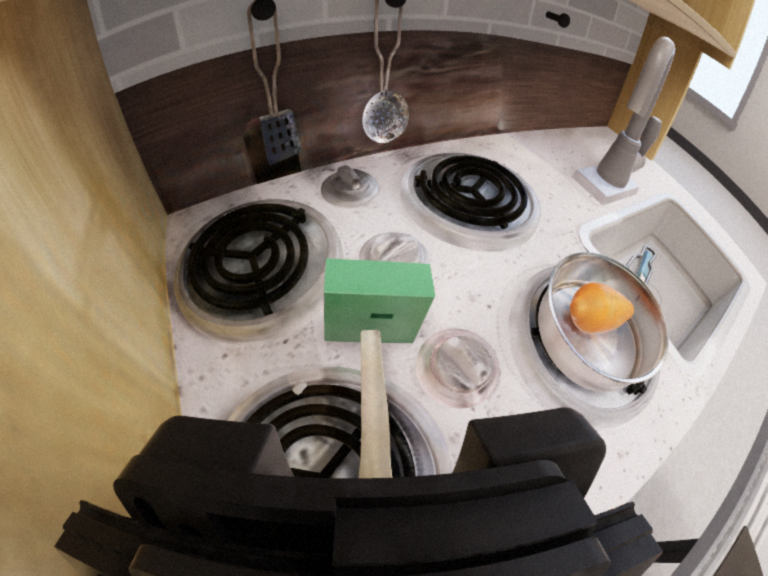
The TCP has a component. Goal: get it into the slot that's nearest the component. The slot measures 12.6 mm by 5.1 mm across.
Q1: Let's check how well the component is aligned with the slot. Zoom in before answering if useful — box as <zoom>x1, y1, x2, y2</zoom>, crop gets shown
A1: <zoom>330, 300, 440, 410</zoom>
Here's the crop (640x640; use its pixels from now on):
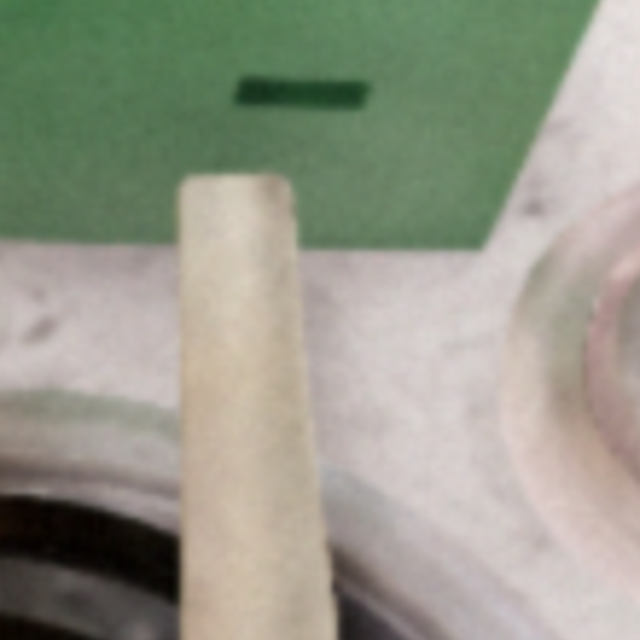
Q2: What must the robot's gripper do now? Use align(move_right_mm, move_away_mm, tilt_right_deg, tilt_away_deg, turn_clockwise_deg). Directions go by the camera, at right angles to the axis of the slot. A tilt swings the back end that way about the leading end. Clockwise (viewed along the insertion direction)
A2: align(6.6, 0.8, 1, 1, 10)
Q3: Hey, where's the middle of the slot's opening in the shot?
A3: [302, 93]
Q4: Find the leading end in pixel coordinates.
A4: [235, 182]
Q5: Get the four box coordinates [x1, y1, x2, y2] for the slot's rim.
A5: [232, 77, 372, 109]
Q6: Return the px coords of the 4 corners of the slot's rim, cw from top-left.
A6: [238, 77], [372, 81], [363, 109], [232, 105]
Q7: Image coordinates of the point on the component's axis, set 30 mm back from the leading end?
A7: [241, 489]
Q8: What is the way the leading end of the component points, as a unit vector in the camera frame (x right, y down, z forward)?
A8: [-0.04, -0.80, 0.60]
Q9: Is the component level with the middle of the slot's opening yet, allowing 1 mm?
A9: No
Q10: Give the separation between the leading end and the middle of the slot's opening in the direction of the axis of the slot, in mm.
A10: 9.8 mm
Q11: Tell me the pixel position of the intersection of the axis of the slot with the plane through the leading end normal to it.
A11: [307, 184]
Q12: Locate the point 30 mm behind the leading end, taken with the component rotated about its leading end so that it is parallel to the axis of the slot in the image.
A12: [246, 490]
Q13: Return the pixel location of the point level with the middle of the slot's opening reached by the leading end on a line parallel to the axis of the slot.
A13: [232, 92]
